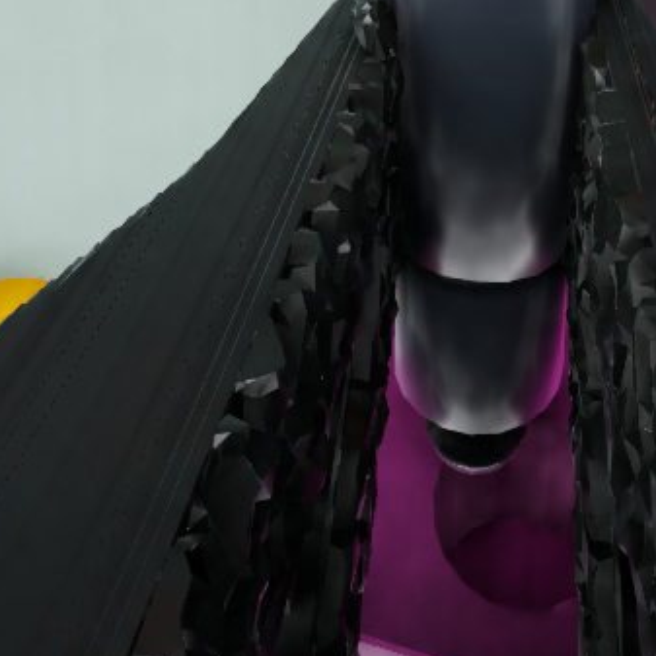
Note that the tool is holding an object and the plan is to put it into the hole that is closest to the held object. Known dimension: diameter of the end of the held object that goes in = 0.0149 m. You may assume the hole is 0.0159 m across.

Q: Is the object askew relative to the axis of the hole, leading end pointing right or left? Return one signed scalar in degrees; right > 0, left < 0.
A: 1
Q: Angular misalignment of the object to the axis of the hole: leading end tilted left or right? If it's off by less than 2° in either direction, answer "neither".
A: neither
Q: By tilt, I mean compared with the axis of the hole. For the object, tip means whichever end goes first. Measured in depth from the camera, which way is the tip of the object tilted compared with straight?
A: Toward the camera
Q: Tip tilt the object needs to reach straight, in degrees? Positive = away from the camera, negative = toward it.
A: +9°
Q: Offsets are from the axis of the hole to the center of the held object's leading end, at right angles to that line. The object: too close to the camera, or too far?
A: Too far
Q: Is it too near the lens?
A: No
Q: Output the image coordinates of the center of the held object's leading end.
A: (475, 434)
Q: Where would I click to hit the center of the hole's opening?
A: (523, 505)
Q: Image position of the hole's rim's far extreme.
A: (528, 413)
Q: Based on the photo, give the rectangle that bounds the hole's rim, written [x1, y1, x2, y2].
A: [433, 414, 615, 610]
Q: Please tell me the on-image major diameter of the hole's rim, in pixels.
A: 197 px
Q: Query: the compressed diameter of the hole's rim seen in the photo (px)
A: 179 px
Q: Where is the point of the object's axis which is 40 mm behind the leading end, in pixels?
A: (489, 48)
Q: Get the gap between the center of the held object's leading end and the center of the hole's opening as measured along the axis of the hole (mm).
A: 3 mm
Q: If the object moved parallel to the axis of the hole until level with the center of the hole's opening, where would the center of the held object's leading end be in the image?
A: (474, 452)
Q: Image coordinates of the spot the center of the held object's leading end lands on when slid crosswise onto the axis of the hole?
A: (525, 486)
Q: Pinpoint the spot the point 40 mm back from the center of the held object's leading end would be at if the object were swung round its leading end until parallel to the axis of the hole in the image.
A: (494, 103)
